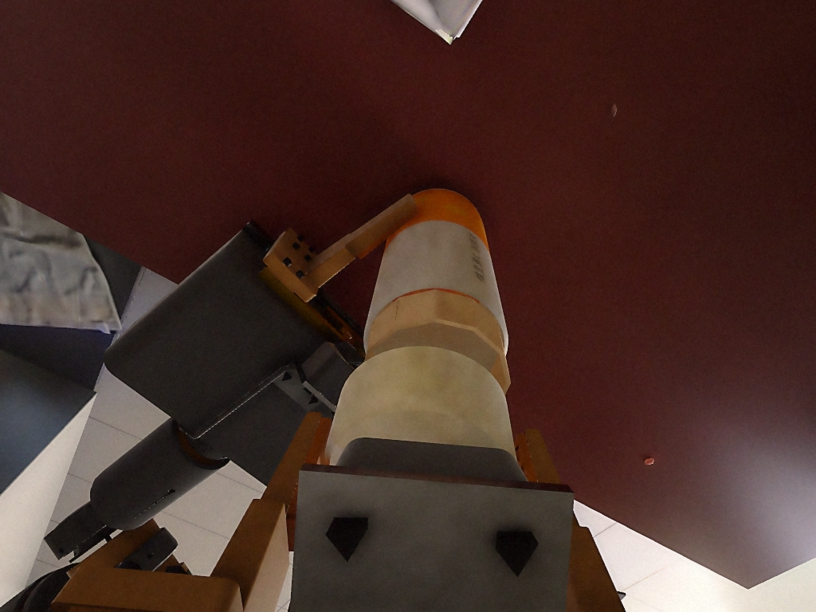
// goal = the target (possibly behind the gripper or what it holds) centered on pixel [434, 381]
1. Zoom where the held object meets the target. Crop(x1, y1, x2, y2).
crop(270, 250, 570, 550)
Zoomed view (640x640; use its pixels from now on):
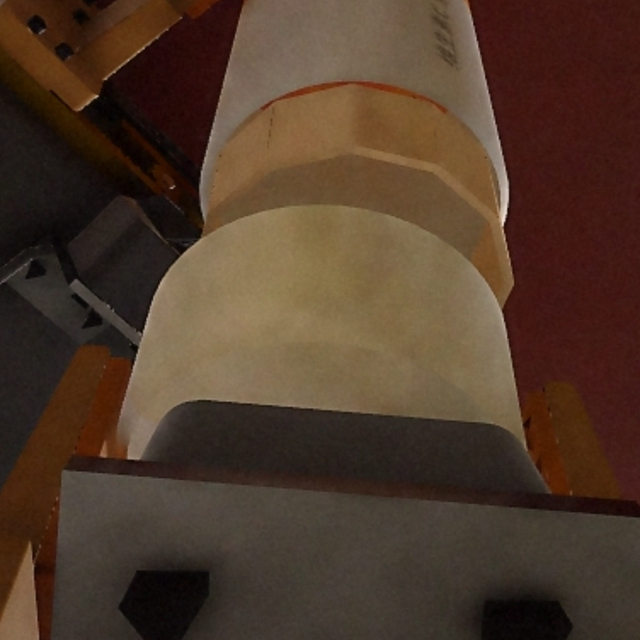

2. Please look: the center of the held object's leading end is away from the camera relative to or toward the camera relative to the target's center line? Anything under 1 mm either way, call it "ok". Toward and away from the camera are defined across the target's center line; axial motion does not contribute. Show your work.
Leading end at (325, 350), target at (351, 280)
Gap along the axis ≈ 10.1 mm
Pushed straight on, it lands at (327, 303)
Its miss has a component of 23.6 px away from the camera
Scale that way ≈ 5.09 px/mm
Offset = 23.6 / 5.09 = 4.6 mm
=> Away

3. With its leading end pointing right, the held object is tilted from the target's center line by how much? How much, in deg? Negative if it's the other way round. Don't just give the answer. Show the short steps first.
Leading end at (325, 350)
10 mm back along its center line: (322, 403)
If it were straight, that would be at (322, 404)
The difference has a component of 0.5 px left
At about 7.44 px/mm, that's 0.5 / 7.44 = 0.1 mm
Its tail end leans asin(0.1 / 10) = 1° that way, so its leading end points right
=> 1

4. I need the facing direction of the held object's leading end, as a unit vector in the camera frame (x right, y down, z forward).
[0.06, -0.50, 0.86]

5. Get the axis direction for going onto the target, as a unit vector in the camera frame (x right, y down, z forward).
[0.06, -0.51, 0.86]

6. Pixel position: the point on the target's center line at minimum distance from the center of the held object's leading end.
(350, 327)
